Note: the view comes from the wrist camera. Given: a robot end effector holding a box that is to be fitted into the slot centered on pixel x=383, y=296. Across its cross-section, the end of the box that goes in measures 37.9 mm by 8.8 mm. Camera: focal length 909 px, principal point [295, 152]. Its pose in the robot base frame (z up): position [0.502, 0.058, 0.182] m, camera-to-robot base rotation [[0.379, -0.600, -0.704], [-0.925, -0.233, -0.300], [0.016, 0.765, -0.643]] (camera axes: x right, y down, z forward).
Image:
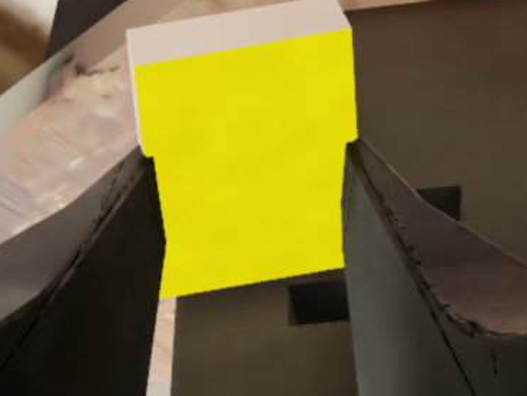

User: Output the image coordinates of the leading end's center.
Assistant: [258, 262]
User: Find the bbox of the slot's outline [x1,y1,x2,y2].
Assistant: [287, 266, 484, 326]
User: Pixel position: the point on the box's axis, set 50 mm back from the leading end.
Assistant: [265, 36]
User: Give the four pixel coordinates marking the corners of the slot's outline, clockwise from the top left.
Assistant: [287, 285], [476, 266], [484, 308], [288, 326]
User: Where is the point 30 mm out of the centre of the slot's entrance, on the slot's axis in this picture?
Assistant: [373, 207]
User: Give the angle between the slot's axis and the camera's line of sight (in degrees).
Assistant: 31°
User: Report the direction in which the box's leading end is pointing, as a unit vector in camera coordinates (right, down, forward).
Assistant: [-0.05, 0.74, 0.67]
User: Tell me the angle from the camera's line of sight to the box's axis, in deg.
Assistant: 41°
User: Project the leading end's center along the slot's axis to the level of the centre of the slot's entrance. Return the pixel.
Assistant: [275, 319]
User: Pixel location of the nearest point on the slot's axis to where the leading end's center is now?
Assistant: [376, 236]
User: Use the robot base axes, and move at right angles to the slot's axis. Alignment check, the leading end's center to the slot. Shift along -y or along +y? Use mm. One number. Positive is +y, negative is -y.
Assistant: -19.0
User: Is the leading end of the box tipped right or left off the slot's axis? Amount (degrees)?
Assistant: left, 11°
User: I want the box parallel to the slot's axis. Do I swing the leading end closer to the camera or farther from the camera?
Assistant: farther
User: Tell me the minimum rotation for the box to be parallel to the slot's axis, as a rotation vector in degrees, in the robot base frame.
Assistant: [4, -6, 10]
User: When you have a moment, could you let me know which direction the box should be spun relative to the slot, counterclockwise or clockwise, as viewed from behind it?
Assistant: Clockwise
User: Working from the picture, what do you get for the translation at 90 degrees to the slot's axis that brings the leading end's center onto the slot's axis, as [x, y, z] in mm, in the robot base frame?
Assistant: [10.8, -19.0, -3.4]
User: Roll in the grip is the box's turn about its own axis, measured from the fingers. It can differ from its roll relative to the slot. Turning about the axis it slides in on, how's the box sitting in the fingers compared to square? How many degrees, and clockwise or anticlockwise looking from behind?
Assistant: 14 degrees anticlockwise
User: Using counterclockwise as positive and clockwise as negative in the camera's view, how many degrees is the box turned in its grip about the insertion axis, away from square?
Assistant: +14°
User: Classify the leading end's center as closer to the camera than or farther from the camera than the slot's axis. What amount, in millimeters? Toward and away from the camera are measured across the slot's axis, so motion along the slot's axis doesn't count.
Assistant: closer, 0.6 mm
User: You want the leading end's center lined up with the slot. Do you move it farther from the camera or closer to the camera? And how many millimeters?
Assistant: farther, 0.6 mm
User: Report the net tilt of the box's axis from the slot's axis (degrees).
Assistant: 13°
